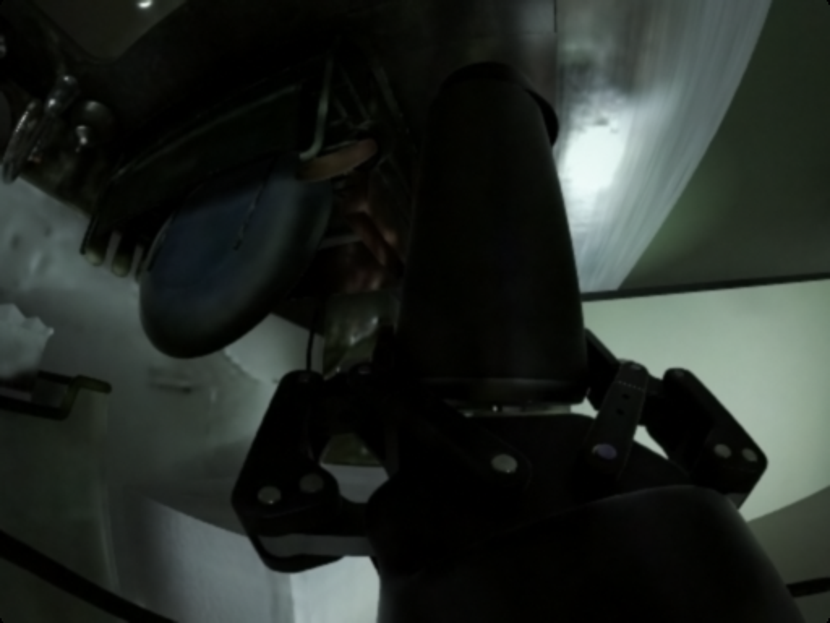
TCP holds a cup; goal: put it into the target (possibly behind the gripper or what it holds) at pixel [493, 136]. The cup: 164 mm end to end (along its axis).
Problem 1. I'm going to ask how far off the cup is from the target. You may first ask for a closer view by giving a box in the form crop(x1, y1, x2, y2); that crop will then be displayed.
crop(260, 0, 750, 490)
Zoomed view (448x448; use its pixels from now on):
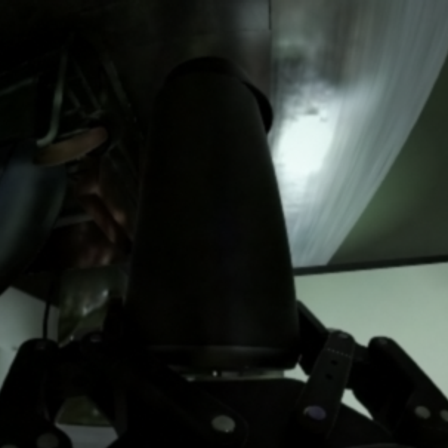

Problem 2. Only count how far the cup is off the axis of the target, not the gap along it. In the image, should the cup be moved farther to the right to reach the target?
Yes

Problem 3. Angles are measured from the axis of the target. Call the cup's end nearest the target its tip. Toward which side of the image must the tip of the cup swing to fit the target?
Left

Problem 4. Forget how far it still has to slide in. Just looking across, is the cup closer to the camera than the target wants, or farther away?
closer

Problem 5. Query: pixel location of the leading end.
(205, 113)

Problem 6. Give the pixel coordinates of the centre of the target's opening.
(213, 124)

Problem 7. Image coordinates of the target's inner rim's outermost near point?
(204, 80)

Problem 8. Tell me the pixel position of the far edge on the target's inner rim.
(219, 159)

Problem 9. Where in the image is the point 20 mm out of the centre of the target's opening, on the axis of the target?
(217, 145)

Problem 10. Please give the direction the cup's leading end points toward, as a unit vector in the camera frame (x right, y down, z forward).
[0.06, -0.96, 0.29]

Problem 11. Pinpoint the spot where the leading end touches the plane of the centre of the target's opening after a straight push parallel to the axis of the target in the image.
(204, 110)

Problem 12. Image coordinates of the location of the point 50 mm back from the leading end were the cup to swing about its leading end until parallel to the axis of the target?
(214, 172)
